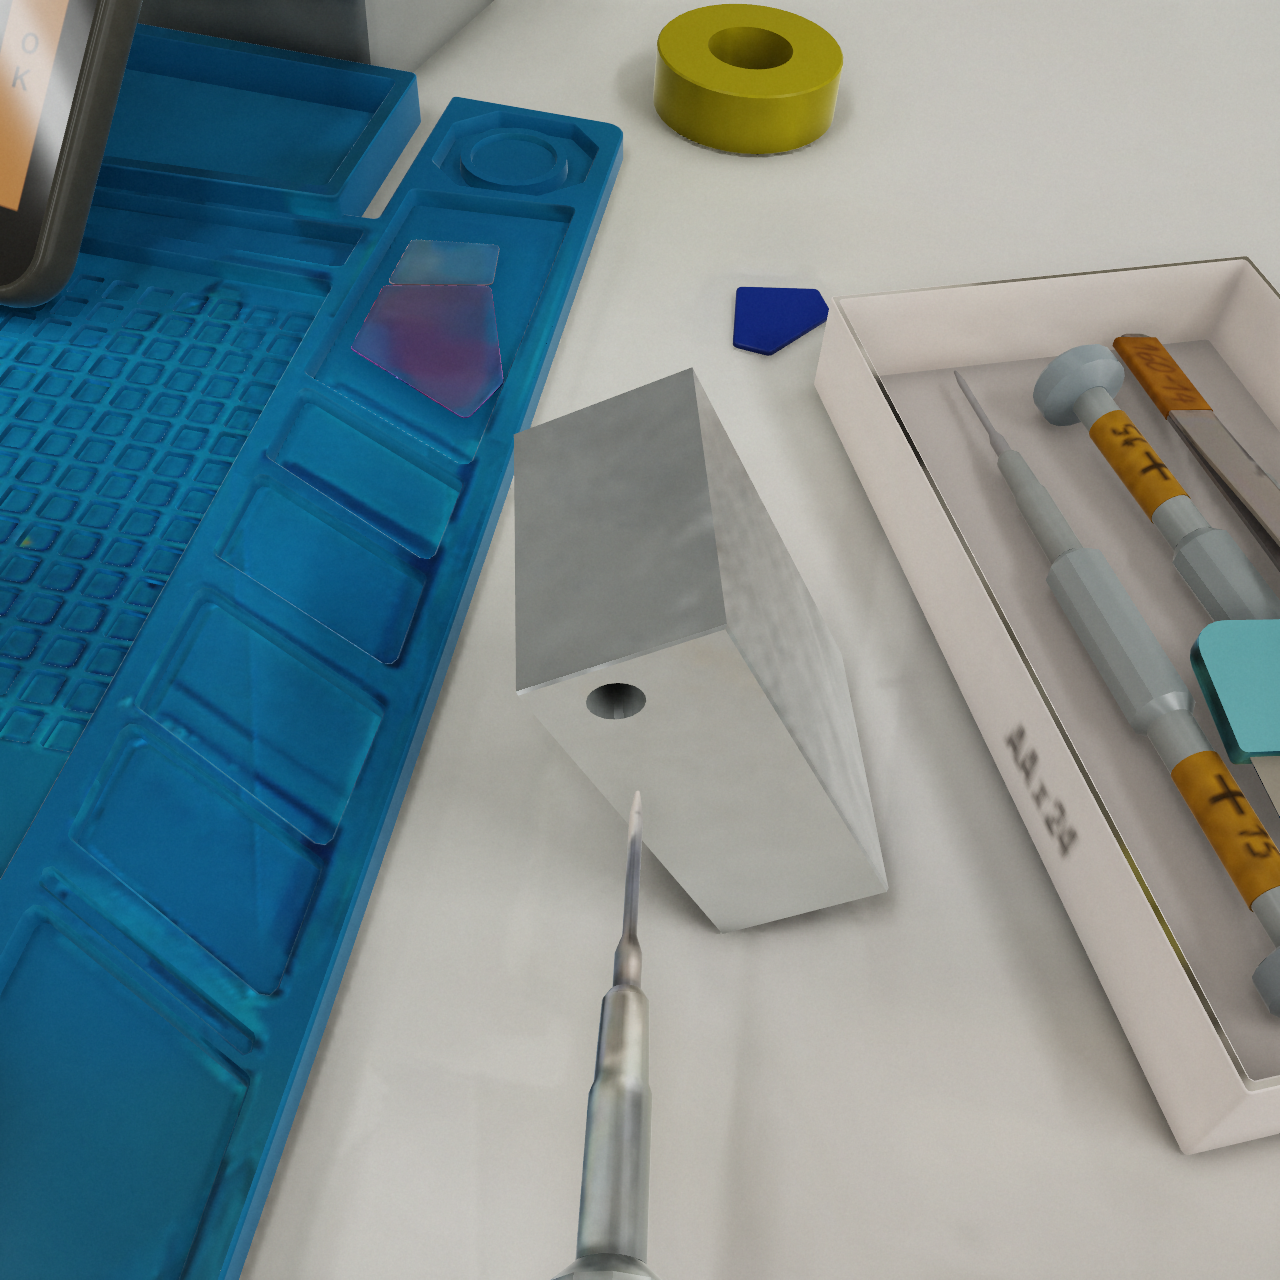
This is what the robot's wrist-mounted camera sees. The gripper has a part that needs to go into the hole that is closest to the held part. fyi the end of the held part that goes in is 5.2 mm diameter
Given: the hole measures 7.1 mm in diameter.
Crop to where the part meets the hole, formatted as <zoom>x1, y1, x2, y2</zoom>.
<zoom>420, 530, 880, 990</zoom>
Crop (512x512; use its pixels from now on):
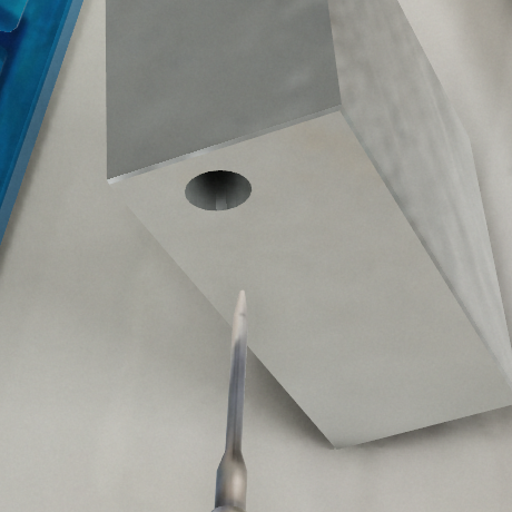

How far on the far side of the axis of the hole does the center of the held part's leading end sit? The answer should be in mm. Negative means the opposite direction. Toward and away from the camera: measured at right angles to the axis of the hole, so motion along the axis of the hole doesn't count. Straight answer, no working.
+3.9

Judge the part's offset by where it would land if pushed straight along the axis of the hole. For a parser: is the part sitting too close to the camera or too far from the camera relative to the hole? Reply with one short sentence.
It is too far from the camera.

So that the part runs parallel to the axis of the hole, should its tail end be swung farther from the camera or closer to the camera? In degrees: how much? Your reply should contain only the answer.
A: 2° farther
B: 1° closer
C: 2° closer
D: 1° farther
A

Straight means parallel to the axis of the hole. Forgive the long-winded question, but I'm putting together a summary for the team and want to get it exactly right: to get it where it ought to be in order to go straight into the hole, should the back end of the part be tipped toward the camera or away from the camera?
Away
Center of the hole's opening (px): (218, 190)
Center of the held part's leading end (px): (242, 291)
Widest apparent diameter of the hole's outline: 67 px
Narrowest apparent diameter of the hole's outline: 40 px
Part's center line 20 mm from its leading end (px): (232, 463)
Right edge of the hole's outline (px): (251, 188)
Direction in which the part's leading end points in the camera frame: [0.05, -0.75, 0.66]
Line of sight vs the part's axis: 55°
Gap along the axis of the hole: 10.4 mm
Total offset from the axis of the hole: 4.3 mm
